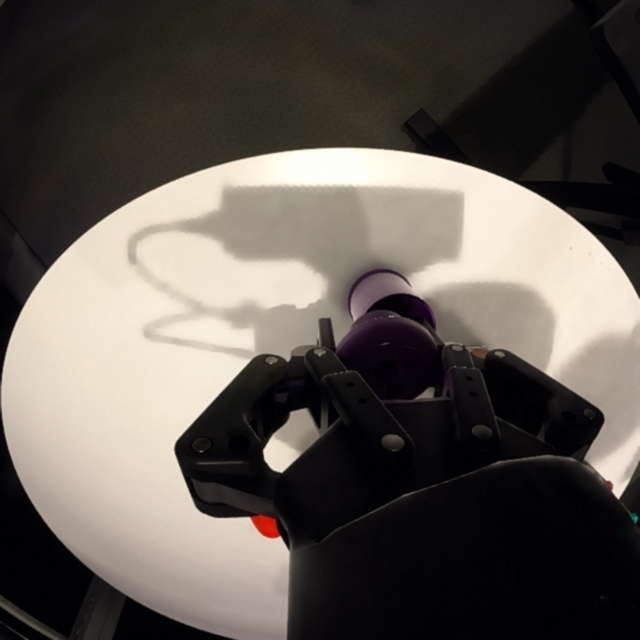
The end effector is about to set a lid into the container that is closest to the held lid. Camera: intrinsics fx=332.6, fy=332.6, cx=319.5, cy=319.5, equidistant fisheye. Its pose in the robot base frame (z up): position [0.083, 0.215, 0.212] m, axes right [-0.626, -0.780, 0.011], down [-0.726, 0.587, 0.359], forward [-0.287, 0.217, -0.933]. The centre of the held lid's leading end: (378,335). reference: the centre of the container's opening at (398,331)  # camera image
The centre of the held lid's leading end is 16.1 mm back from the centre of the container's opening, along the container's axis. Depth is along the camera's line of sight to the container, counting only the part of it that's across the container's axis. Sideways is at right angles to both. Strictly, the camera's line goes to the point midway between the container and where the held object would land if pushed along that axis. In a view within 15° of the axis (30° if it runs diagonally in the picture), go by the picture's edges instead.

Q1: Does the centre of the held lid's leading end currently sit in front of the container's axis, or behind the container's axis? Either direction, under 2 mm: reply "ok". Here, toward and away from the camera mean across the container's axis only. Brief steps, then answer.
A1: Leading end at (378,335), container at (398,331)
Gap along the axis ≈ 16.1 mm
Pushed straight in, it lands at (373,323)
Its miss has a component of 19.2 px toward the viewer
Scale that way ≈ 1.72 px/mm
Offset = 19.2 / 1.72 = 11.2 mm
Answer: In front
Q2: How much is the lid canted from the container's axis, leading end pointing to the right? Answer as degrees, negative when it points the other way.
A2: 6
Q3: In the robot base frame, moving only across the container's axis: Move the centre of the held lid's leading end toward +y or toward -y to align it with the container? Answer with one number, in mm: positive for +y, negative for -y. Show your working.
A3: Move to the right ≈ 10.0 mm, along [-0.17, -0.99, 0.00]
Move away from the viewer ≈ 11.2 mm, along [-0.99, 0.17, 0.00]
y: 10.0 × -0.99 + 11.2 × 0.17 = -8.0 mm
Answer: -8.0
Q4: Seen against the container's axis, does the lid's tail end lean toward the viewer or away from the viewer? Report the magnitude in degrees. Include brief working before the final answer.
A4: If it were straight, the lid would be seen about 26° from end-on
It's seen about 38° from end-on
Its tail end leans 38 - 26 = 12° away from the viewer, so its leading end points toward the viewer
Answer: 12 deg away
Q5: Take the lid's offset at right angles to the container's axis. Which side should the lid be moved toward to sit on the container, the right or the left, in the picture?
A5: right
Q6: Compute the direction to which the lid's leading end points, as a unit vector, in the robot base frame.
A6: [0.17, -0.13, -0.98]
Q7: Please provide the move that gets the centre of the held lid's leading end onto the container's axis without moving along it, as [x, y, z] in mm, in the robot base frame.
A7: [-12.7, -7.9, 0.0]
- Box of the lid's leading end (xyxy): [348, 310, 407, 358]
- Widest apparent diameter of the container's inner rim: 73 px
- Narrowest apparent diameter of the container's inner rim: 65 px
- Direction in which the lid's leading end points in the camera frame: [-0.02, -0.55, 0.83]
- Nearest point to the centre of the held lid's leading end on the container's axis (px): (405,344)
